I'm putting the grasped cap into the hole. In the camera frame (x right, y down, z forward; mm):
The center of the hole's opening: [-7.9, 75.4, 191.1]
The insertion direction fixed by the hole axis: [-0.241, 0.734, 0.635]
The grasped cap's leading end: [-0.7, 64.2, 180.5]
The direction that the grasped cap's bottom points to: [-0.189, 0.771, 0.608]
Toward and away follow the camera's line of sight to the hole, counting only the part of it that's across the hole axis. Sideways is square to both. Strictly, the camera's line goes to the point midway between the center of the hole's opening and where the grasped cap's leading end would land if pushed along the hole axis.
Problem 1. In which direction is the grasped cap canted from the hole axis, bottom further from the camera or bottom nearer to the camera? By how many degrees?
nearer, 1°

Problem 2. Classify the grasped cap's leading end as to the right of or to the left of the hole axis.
right

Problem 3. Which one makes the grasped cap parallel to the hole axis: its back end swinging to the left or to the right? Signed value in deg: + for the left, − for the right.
-4
